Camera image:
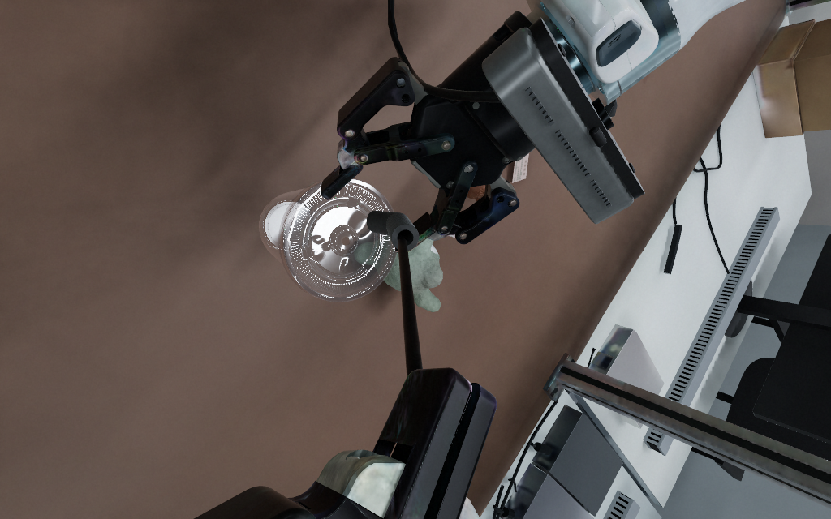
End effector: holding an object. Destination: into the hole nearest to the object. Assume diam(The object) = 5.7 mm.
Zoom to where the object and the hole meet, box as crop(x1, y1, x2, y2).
crop(350, 180, 450, 280)
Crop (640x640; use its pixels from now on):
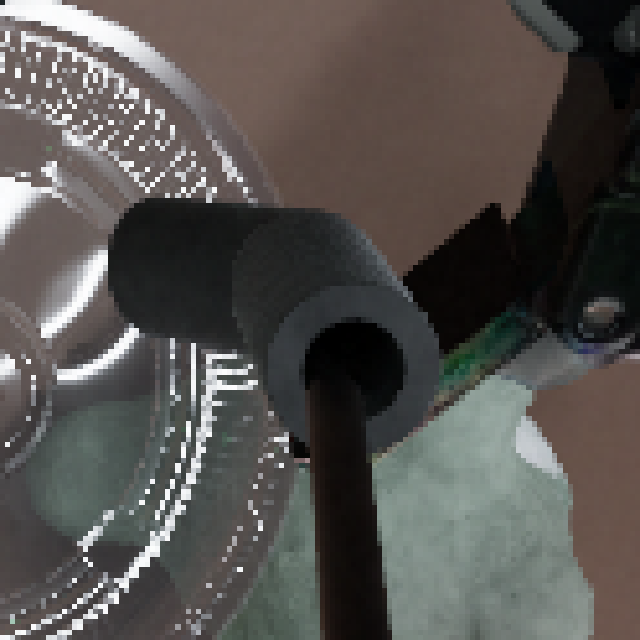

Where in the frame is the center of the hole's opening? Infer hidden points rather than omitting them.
(353, 370)

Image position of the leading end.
(333, 399)

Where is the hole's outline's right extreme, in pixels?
(405, 369)

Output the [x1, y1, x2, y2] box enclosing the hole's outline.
[301, 319, 405, 421]

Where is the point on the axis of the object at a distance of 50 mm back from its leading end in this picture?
(352, 594)

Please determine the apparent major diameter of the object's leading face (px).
57 px

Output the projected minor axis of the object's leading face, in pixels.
54 px

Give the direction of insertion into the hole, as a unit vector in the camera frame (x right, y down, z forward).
[-0.15, -0.27, 0.95]

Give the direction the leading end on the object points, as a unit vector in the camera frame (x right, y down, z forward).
[-0.06, -0.36, 0.93]

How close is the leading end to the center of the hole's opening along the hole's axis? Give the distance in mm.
Unclear from nearly end-on: probably 0 to 24 mm. A side view would settle it.

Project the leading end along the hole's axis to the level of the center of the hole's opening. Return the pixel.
(323, 378)

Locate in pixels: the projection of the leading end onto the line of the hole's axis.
(365, 391)

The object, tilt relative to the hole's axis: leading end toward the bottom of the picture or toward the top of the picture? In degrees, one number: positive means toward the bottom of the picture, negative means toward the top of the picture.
-5

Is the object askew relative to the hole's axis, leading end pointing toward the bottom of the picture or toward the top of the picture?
up

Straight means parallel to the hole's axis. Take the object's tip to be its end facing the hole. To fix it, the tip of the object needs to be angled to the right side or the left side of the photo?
It needs to be angled to the left side.

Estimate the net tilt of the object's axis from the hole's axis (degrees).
7°
